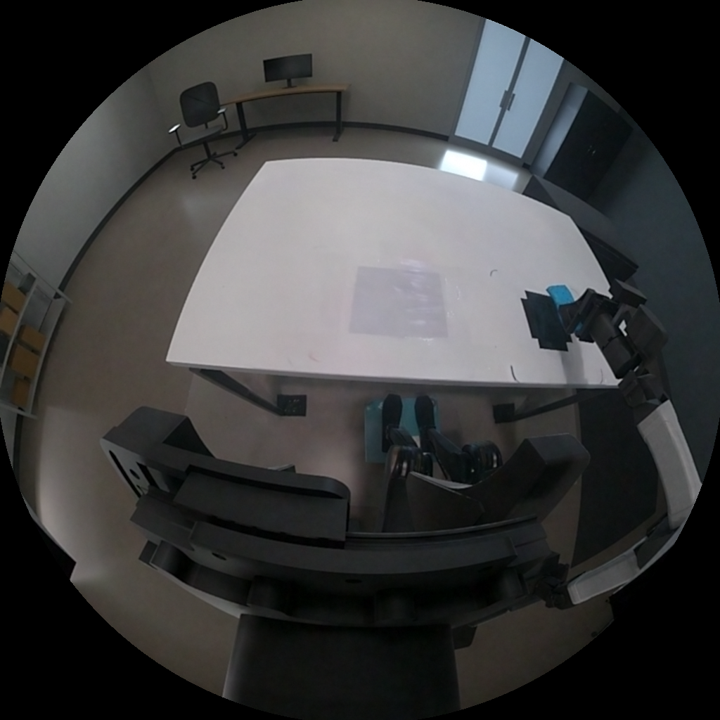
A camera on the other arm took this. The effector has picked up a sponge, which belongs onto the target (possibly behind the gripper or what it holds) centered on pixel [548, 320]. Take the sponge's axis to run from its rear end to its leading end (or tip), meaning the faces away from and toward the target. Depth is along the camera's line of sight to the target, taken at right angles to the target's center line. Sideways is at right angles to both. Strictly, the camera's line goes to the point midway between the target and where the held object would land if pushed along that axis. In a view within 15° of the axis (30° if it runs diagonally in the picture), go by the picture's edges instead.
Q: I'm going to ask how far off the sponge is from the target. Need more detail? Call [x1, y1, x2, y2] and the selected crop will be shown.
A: [490, 280, 610, 400]
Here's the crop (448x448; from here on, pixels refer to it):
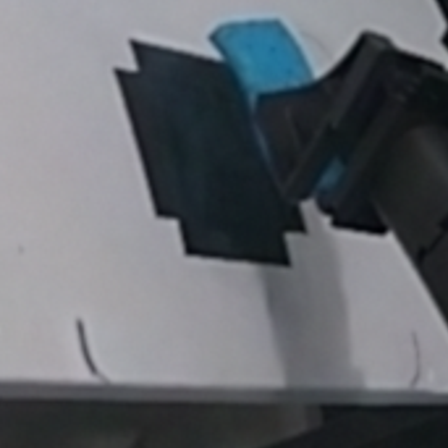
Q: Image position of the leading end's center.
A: [277, 114]
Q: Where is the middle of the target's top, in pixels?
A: [217, 150]
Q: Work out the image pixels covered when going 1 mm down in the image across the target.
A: 1.6
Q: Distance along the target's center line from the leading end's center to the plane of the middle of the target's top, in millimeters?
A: 60.5 mm
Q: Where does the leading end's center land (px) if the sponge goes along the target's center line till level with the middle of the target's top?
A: [218, 162]
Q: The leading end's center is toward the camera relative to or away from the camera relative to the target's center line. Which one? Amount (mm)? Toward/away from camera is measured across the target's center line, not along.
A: Hard to tell from this view: probably between 9.0 mm toward and 4.0 mm away. I'd look again from closer, or from another side.
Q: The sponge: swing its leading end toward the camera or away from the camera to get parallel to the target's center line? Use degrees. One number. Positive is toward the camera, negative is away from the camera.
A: 0
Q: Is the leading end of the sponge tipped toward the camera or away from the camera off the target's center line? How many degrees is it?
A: 0°
